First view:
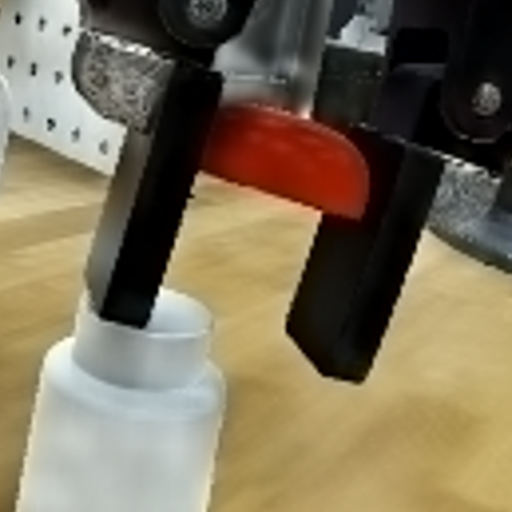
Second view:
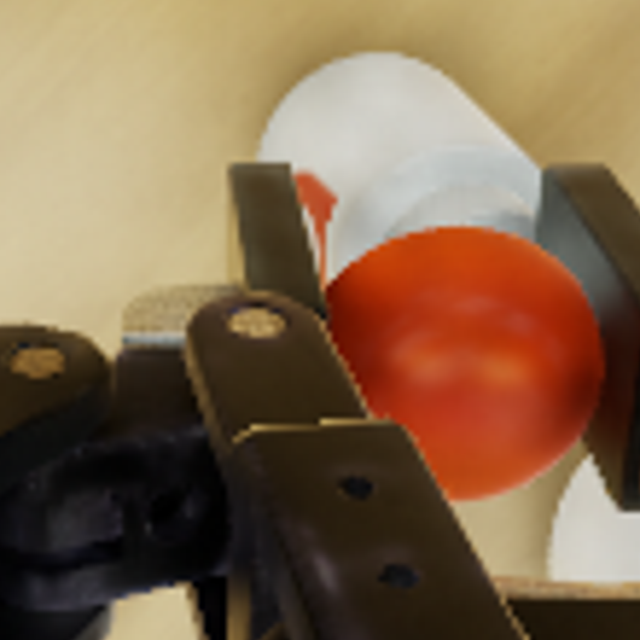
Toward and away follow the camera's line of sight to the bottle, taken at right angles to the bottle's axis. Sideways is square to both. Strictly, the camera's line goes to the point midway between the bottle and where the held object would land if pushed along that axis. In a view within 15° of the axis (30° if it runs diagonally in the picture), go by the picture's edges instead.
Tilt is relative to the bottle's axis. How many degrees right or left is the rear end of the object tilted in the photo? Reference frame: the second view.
11.8° left.
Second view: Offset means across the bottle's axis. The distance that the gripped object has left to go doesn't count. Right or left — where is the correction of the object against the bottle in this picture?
Right
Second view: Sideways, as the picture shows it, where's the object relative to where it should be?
Too far left
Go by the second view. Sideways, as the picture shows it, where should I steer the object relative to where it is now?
Further right
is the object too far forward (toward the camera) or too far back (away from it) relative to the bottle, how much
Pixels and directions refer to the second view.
too far forward, 12.8 mm
